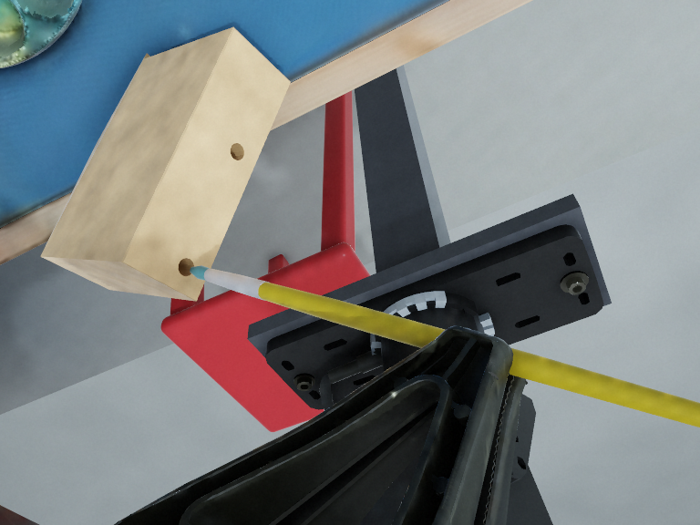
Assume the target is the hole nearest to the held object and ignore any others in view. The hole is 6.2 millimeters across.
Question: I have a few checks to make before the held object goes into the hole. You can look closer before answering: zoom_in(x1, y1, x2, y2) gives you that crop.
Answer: zoom_in(170, 230, 270, 330)
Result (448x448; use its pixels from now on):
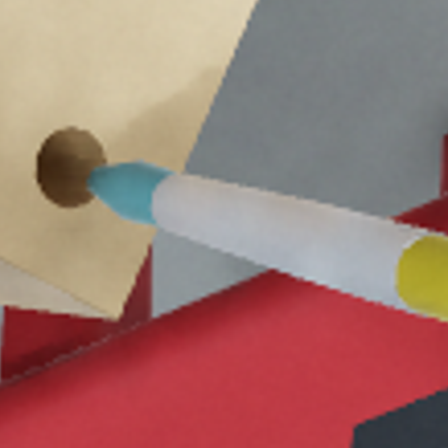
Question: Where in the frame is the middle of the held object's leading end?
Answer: [98, 180]
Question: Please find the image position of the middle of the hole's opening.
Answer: [71, 167]
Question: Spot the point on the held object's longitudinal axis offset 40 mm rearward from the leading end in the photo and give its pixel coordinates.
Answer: [394, 263]
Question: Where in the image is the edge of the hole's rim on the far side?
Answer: [106, 170]
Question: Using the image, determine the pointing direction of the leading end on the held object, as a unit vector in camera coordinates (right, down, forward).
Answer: [-0.66, -0.13, 0.74]
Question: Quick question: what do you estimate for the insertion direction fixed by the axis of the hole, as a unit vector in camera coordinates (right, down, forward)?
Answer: [-0.74, -0.03, 0.67]
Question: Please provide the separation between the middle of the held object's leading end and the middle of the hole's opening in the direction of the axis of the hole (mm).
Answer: 2 mm
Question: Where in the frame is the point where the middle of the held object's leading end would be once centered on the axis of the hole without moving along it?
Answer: [83, 168]
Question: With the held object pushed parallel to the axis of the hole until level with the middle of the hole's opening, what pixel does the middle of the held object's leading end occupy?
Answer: [86, 179]
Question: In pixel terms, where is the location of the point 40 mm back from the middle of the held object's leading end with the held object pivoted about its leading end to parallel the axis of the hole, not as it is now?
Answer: [447, 205]
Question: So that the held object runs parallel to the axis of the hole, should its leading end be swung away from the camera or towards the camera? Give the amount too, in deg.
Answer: towards, 5°
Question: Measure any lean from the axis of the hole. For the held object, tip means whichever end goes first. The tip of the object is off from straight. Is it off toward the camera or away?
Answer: away
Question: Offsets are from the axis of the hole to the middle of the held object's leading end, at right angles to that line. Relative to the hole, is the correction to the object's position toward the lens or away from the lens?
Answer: Toward the lens
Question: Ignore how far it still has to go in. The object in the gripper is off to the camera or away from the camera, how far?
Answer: Away from the camera, 1 mm.
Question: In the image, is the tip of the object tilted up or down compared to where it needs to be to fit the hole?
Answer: up
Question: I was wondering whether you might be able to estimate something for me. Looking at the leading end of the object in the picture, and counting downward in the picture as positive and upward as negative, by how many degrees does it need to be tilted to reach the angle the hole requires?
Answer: +6°
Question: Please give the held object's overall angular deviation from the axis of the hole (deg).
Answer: 8°
